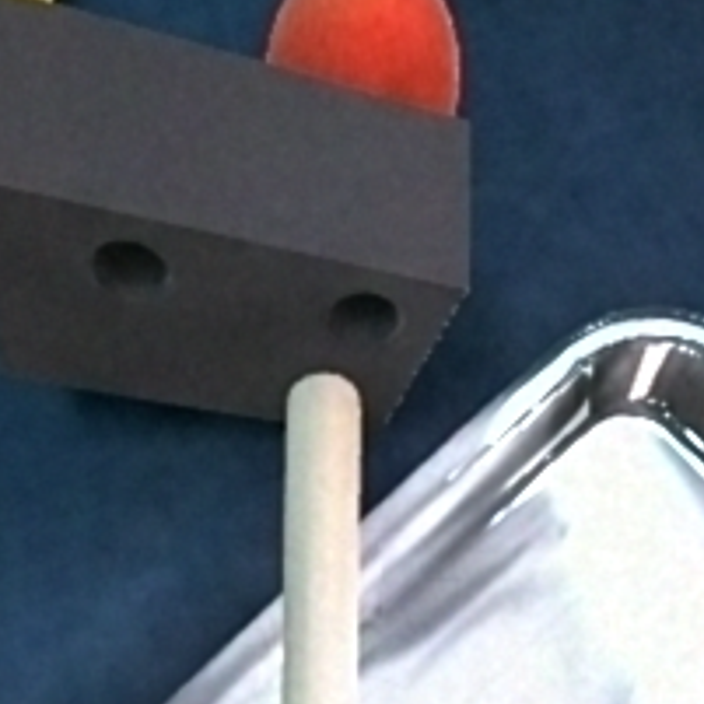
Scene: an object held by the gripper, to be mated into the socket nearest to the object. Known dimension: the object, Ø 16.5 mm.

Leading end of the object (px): [323, 390]
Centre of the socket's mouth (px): [362, 319]
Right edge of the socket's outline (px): [398, 319]
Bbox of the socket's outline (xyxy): [326, 292, 398, 344]
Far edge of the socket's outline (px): [361, 345]
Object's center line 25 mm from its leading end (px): [321, 493]
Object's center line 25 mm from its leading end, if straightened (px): [321, 495]
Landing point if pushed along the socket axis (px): [325, 295]
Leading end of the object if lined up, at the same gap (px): [361, 410]
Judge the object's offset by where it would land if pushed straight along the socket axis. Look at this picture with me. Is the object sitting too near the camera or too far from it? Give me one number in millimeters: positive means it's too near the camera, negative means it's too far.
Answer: +7.8 mm
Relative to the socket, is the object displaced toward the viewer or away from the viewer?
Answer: Toward the viewer
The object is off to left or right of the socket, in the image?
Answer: Left
